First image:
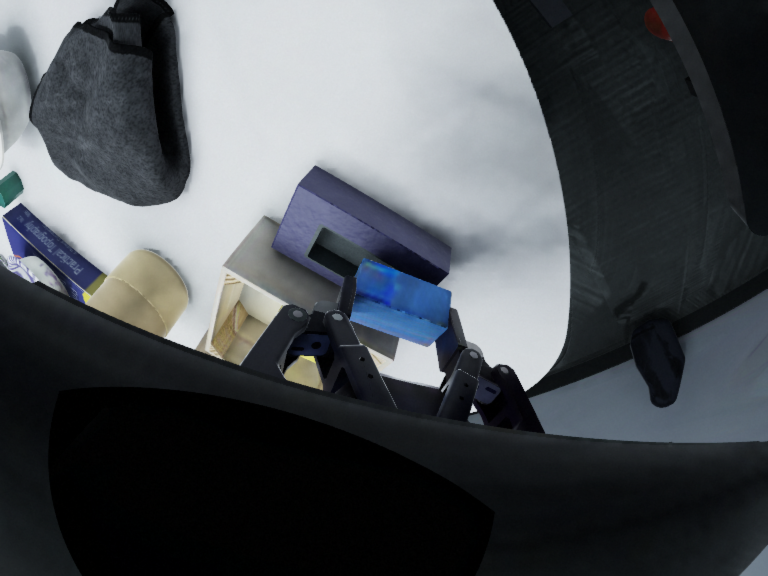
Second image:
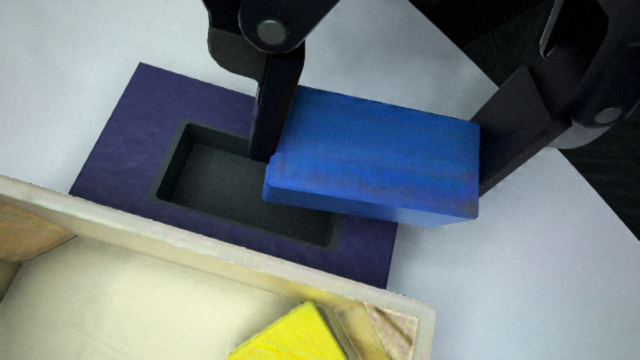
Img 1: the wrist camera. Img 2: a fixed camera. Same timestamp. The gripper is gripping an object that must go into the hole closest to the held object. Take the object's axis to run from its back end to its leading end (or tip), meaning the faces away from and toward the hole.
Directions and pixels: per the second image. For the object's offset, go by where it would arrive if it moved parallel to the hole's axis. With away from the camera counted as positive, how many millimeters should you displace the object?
-11.3 mm
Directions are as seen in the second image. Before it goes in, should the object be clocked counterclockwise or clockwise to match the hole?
clockwise
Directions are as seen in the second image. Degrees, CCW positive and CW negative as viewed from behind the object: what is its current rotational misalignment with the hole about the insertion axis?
9°
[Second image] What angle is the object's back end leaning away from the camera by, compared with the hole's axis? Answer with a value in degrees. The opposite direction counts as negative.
-7
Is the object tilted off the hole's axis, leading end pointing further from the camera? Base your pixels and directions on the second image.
yes
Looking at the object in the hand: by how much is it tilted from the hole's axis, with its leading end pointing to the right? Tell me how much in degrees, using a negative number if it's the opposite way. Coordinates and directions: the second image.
-5
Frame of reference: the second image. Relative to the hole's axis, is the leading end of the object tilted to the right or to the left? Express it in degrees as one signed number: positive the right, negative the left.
-5
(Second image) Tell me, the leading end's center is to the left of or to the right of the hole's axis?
right
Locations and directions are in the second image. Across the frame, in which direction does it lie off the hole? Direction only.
right
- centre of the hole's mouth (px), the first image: x=354, y=264
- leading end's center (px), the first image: x=401, y=286
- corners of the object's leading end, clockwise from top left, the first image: x=363, y=256, x=453, y=291, x=432, y=313, x=351, y=282
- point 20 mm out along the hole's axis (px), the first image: x=345, y=285
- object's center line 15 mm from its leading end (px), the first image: x=397, y=306
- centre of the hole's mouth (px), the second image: x=255, y=183
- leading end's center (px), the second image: x=354, y=173
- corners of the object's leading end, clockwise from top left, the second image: x=274, y=117, x=436, y=148, x=432, y=228, x=260, y=201
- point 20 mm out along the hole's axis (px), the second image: x=255, y=160
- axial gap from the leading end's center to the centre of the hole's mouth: 8.0 mm
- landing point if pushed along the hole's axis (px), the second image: x=349, y=181
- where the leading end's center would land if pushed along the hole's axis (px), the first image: x=403, y=278
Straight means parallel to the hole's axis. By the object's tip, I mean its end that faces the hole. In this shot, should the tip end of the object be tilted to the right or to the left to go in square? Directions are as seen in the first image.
It should be tilted to the right.
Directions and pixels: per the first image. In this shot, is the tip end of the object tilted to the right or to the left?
It's tilted to the left.
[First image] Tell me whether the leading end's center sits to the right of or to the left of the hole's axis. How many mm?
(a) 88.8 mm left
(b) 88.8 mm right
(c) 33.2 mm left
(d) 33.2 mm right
d
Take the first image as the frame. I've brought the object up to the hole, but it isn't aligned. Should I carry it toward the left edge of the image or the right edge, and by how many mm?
The left edge, 33.2 mm
